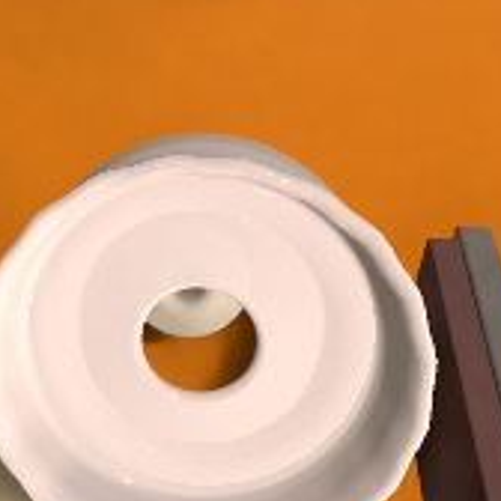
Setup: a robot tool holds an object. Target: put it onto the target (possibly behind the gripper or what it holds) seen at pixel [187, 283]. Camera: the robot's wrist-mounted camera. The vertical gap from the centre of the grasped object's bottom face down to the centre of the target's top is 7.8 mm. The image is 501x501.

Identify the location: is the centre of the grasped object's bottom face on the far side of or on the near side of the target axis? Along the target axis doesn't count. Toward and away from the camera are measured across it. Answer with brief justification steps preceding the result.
Leading end at [200, 292], target at [187, 283]
Gap along the axis ≈ 7.8 mm
Pushed straight on, it lands at [200, 270]
Its miss has a component of 12.8 px to the near side
Scale that way ≈ 6.94 px/mm
Offset = 12.8 / 6.94 = 1.8 mm
Answer: Near side
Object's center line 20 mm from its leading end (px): [197, 366]
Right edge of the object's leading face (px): [368, 298]
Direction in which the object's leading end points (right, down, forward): [0.11, -0.27, 0.96]
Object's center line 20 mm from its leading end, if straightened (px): [200, 364]
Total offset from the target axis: 2.5 mm
